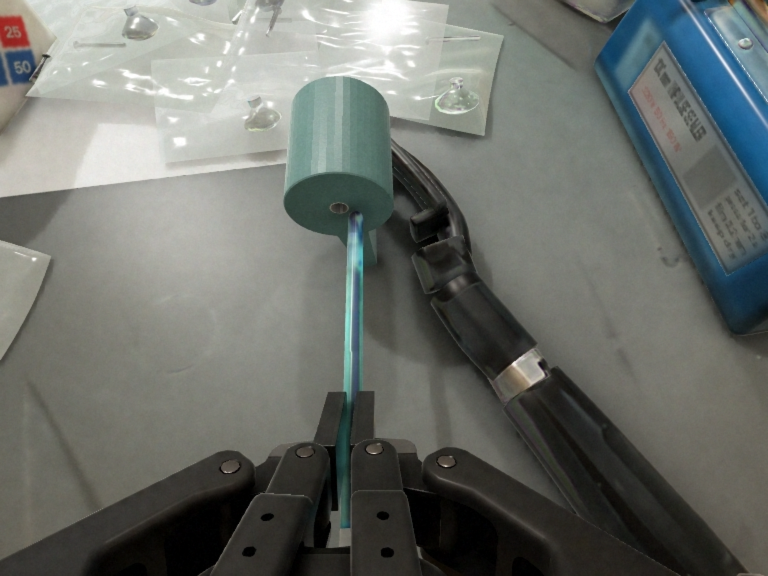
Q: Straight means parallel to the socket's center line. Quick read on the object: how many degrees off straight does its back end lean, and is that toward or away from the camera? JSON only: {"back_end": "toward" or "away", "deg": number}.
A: {"back_end": "toward", "deg": 6.2}
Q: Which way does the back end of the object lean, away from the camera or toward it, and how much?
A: Toward the camera, 6.2 degrees.
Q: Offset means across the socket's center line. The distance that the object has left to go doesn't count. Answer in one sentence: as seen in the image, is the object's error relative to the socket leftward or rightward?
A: Its error is rightward.
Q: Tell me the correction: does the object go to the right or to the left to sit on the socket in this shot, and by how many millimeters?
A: To the left, 7.9 millimeters
